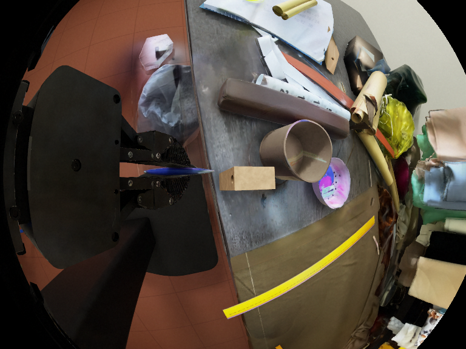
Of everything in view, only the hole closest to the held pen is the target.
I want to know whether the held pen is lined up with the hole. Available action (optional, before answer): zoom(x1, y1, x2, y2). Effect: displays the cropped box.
zoom(170, 130, 270, 230)
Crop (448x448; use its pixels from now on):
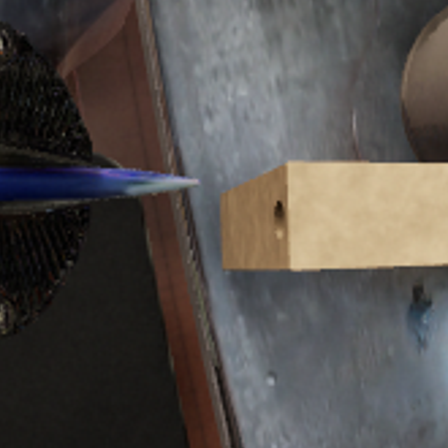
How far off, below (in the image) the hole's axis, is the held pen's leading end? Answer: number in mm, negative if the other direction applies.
-9.9
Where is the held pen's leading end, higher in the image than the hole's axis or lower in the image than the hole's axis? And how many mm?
9.9 mm higher
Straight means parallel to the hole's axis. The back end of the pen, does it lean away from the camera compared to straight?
Yes
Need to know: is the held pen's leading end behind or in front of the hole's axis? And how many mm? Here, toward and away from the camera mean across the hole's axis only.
Hard to tell from this view: probably between 5.0 mm in front and 6.0 mm behind. I'd look again from closer, or from another side.
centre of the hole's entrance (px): [279, 219]
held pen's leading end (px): [200, 182]
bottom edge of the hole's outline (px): [279, 238]
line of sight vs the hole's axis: 74°
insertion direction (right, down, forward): [0.96, 0.00, 0.28]
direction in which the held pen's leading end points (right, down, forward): [0.98, -0.01, 0.19]
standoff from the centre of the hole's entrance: 21.3 mm
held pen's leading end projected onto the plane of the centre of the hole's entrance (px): [277, 182]
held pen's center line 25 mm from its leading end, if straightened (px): [105, 182]
